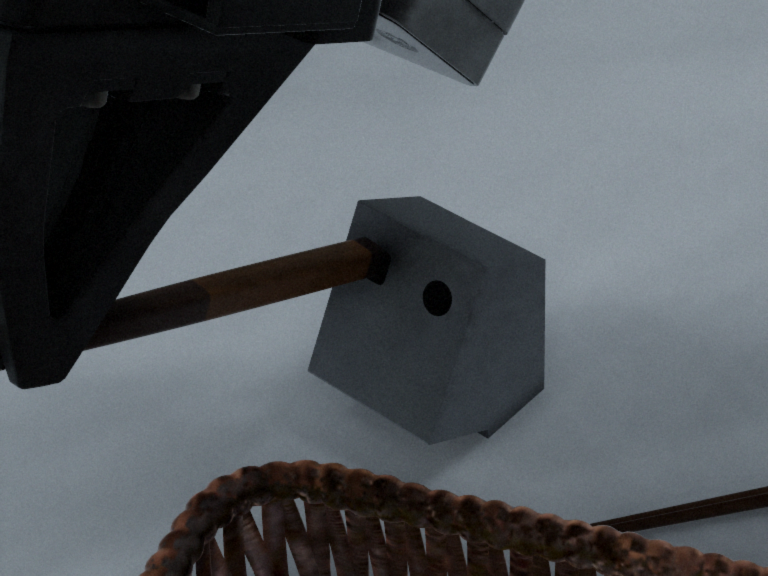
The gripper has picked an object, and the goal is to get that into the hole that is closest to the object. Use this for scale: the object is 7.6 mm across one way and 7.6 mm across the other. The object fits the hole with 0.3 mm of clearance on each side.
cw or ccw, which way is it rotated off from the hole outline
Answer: cw

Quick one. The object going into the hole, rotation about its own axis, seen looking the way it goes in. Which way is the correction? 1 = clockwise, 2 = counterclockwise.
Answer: 2

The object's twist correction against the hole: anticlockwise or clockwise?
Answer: The twist correction is anticlockwise.

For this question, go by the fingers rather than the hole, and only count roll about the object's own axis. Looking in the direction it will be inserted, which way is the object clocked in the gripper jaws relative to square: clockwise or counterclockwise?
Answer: Clockwise

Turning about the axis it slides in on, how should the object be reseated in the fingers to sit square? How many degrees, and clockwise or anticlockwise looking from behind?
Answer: 6 degrees anticlockwise

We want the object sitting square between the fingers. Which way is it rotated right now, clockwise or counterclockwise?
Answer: Right now it's rotated clockwise, by 6°.

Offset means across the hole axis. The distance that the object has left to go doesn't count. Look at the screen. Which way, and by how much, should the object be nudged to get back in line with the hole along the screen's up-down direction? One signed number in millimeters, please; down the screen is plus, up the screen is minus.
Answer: +2 mm

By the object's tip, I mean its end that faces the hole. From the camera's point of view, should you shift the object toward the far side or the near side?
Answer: The far side

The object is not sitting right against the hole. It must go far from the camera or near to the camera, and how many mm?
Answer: Far from the camera, by 1 mm.

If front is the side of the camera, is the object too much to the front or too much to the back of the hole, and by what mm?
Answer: Too much to the front, 1 mm.

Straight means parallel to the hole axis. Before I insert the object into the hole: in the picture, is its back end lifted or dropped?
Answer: Dropped

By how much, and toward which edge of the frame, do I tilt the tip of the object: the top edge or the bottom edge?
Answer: 5° toward the bottom edge

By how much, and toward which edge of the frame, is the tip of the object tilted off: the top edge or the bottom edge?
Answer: 5° toward the top edge

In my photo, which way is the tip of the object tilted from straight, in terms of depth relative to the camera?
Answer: Toward the camera

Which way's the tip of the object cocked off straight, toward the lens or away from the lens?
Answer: Toward
